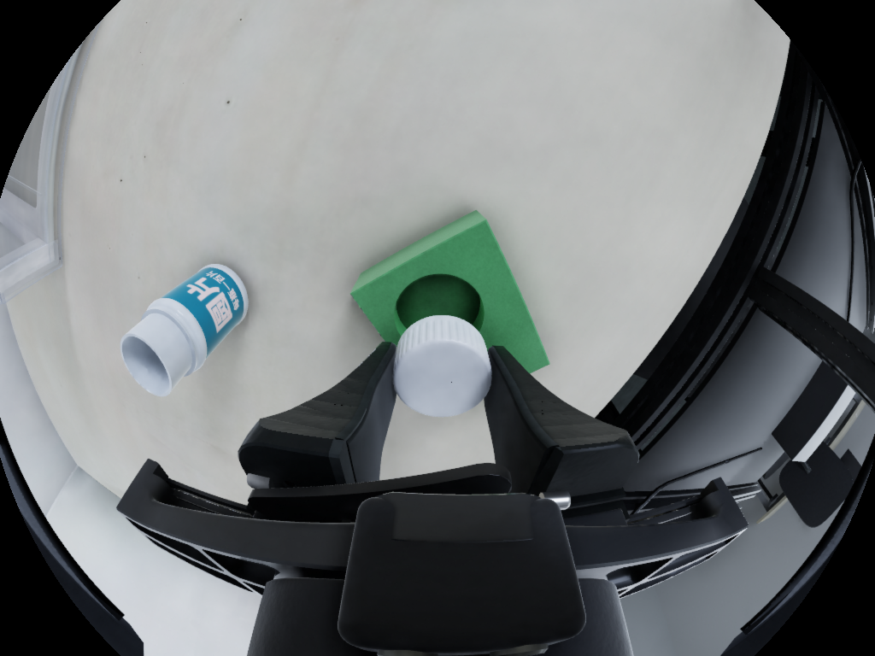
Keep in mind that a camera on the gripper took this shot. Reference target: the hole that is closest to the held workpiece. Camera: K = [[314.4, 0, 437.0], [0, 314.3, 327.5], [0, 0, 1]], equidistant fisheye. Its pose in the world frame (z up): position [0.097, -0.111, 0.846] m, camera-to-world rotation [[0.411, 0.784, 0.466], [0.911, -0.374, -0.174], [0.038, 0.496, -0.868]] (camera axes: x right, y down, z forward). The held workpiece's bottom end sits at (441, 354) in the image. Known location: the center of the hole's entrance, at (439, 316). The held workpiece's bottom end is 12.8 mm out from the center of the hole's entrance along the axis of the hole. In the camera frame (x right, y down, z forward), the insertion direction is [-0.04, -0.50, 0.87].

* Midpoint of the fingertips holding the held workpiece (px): (441, 363)
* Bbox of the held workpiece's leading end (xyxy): [396, 314, 485, 389]
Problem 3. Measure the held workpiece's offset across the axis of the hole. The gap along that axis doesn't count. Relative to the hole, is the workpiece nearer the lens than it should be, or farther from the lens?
Farther
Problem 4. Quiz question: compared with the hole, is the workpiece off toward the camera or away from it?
Away from it
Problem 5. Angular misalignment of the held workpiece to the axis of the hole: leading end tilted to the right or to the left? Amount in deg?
1.1° right
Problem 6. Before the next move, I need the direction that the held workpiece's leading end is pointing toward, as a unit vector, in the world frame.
[0.03, 0.01, -1.00]
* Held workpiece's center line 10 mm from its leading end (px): (442, 369)
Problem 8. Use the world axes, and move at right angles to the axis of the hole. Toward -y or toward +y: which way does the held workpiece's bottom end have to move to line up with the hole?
+y
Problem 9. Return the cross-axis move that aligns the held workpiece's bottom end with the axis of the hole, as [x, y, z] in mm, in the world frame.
[-9.6, 4.0, 0.0]
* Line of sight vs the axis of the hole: 27.8°
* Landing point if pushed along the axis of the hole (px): (439, 337)
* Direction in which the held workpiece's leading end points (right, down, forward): [-0.02, -0.48, 0.88]
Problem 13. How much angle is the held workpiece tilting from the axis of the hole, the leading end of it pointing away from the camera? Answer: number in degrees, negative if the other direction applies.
+1.2
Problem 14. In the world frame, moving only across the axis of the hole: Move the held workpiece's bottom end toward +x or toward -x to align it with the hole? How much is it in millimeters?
9.6 mm -x
